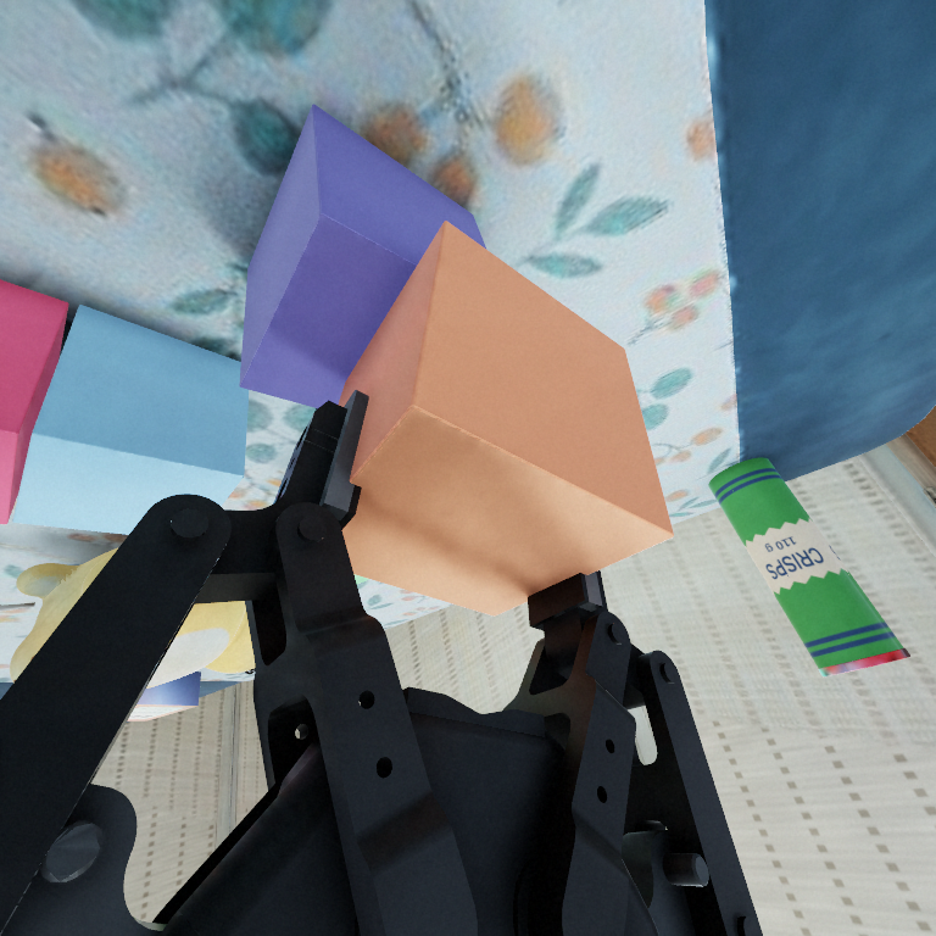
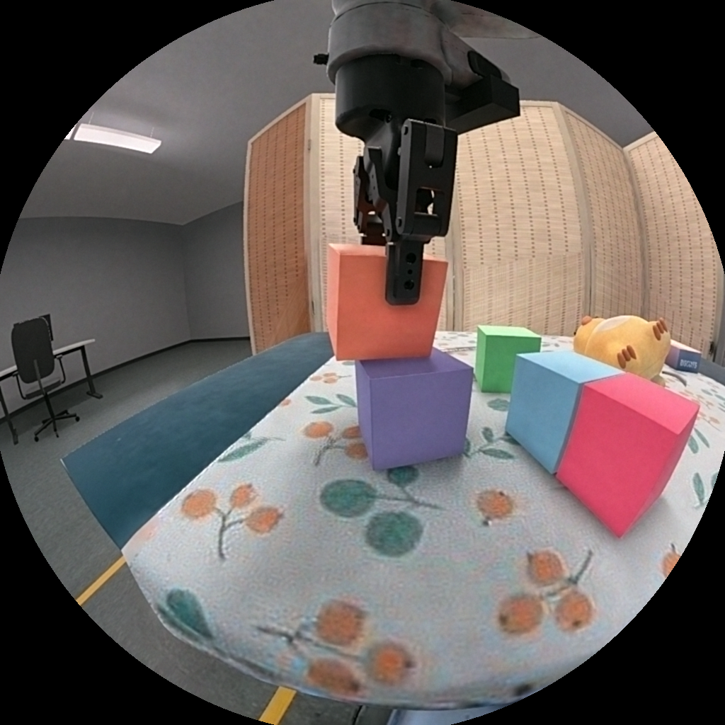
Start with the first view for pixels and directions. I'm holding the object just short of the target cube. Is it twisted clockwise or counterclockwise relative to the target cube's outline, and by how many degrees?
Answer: Counterclockwise, 4 degrees.
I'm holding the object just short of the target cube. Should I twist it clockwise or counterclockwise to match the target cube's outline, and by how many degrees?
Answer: Clockwise, 4 degrees.
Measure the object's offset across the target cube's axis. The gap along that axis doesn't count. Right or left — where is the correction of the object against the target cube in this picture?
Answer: Left
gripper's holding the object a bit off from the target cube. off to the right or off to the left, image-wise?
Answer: to the right
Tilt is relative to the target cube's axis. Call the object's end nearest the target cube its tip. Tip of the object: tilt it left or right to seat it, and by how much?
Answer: Left by 14°
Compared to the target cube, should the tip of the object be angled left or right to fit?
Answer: Left.
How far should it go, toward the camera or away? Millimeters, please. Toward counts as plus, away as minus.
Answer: +4 mm
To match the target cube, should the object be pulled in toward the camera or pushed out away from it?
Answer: Pulled in
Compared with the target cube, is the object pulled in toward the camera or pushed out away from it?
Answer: Pushed out
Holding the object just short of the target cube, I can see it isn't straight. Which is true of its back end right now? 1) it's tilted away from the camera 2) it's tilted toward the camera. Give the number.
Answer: 2
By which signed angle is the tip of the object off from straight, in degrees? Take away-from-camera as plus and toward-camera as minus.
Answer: +8°
